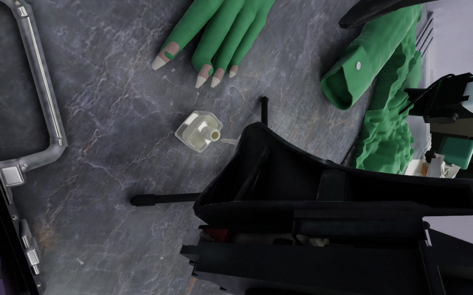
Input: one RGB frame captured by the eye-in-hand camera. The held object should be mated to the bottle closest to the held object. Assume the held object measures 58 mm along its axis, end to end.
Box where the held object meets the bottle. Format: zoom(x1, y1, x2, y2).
zoom(170, 90, 270, 190)
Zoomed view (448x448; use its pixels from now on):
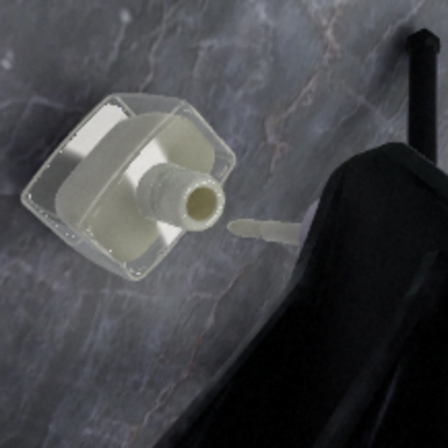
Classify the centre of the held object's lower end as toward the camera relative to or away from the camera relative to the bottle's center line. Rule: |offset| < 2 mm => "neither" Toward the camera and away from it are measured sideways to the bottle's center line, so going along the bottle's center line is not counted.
away
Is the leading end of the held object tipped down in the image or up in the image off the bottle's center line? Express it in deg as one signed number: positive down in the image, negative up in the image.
+6
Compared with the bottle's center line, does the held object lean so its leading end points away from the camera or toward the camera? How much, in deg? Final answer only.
0°
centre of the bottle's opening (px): x=202, y=204
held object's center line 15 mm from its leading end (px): x=284, y=232
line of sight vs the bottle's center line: 37°
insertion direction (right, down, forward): [-0.64, -0.21, 0.74]
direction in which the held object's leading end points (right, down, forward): [-0.67, -0.10, 0.73]
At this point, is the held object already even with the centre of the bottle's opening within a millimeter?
no
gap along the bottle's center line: 7 mm
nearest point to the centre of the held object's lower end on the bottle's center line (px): x=224, y=210
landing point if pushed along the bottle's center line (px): x=209, y=219
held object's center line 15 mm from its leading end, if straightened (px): x=282, y=241
